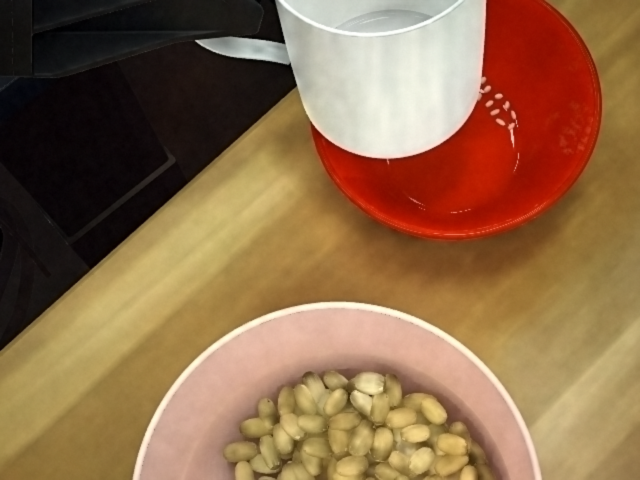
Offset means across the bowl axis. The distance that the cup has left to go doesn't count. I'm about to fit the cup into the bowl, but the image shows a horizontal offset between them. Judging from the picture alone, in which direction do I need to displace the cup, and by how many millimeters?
Right, 23.0 mm.
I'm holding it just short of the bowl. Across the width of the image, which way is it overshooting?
To the left.
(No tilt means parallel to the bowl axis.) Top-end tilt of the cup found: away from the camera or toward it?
The top end is tilted 6° away from the camera.
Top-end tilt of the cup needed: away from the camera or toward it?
The top end needs tilting 6° toward the camera.
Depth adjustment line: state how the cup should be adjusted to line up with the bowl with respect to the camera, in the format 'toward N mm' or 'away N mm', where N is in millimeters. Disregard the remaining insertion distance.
toward 4.3 mm
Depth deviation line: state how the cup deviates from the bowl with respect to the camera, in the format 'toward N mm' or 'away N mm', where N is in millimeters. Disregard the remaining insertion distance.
away 4.3 mm
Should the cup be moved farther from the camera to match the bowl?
No
